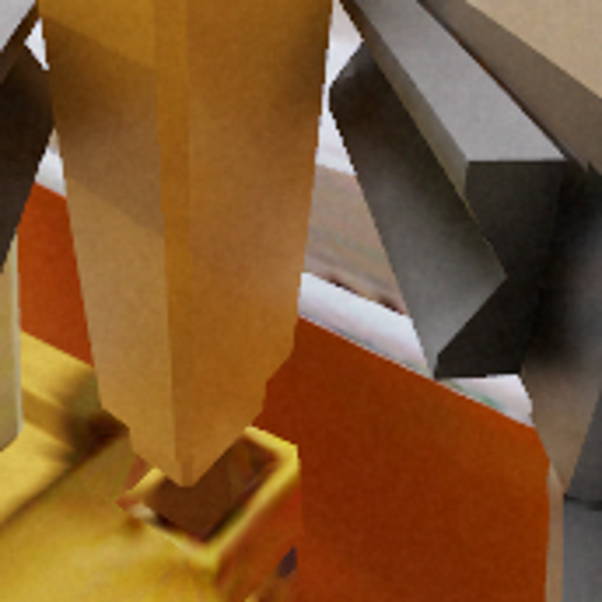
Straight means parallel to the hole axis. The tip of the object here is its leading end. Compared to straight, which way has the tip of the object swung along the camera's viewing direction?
Away from the camera
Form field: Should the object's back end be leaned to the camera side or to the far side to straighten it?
The back end should be leaned 17° to the far side.
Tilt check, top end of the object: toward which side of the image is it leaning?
Right
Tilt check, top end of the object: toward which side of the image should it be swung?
Left
